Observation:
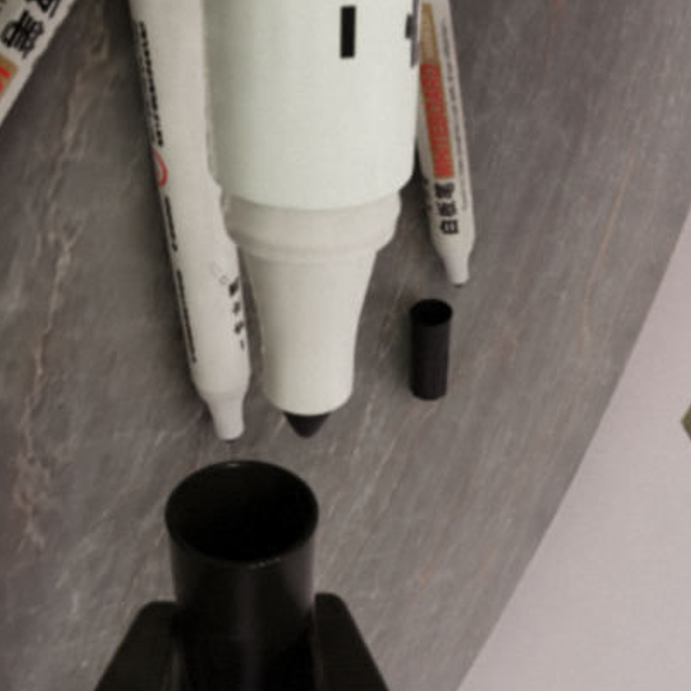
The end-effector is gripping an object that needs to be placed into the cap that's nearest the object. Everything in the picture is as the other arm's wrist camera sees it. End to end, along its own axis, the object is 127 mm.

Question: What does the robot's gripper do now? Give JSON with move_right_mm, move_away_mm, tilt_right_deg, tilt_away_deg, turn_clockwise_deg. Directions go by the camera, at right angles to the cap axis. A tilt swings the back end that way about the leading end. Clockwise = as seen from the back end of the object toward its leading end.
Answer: {"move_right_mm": -5.6, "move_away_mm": 3.1, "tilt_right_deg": 0, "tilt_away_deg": 2, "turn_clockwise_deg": 0}
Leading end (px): [306, 434]
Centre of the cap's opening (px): [241, 509]
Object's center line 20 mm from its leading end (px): [310, 214]
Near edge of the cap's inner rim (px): [240, 559]
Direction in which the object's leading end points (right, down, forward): [0.03, 0.89, 0.46]
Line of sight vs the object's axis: 48.4 degrees
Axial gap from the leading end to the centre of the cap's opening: 0.0115 m
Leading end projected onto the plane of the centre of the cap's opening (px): [304, 532]
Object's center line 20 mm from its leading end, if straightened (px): [309, 210]
